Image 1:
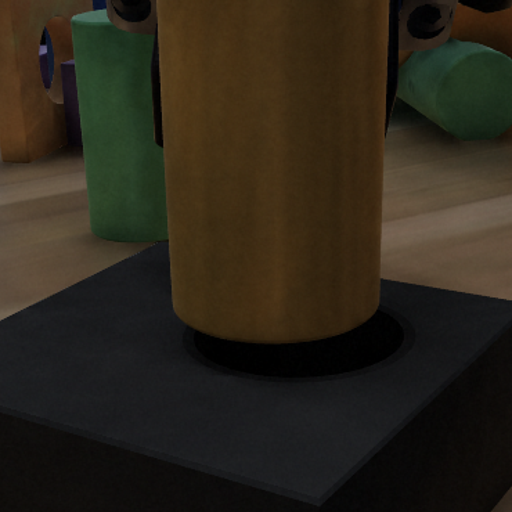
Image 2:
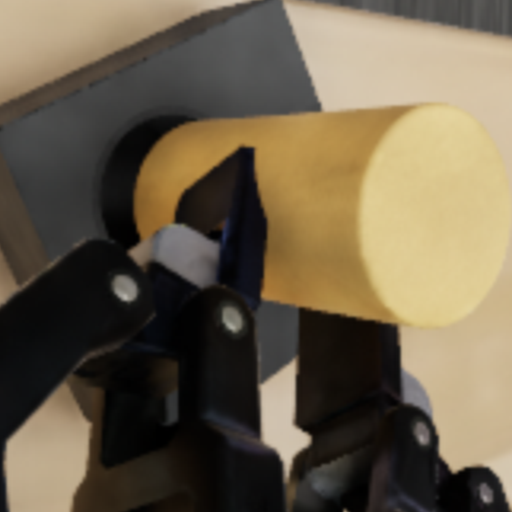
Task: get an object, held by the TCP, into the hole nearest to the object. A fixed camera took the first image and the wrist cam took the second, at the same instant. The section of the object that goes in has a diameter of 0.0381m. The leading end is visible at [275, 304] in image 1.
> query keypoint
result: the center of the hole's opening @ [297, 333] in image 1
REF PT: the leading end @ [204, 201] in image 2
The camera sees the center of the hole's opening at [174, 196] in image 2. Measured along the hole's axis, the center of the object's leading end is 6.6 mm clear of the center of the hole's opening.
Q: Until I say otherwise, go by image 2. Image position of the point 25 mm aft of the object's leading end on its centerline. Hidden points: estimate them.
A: [268, 207]
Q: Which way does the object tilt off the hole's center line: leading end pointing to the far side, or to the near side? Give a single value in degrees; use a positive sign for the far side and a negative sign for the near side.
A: 0.1
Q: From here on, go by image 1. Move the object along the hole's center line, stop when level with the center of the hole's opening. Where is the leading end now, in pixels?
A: [276, 337]
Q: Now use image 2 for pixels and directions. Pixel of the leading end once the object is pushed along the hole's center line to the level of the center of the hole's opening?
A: [189, 199]
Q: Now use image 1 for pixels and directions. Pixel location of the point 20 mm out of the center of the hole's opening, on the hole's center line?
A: [296, 232]
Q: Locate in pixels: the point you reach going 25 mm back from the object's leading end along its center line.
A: [273, 172]
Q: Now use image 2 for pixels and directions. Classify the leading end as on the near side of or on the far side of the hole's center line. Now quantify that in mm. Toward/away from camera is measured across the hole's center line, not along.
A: Far side, 4.3 mm
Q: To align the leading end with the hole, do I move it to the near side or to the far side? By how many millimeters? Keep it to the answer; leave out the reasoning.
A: Near side, 4.3 mm
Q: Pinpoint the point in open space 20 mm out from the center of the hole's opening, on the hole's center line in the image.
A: [220, 201]
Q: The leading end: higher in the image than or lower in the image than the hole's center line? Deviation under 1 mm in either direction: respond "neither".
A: neither
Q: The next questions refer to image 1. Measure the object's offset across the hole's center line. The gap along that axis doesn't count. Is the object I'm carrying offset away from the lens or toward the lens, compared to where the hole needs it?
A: It's offset toward the lens.
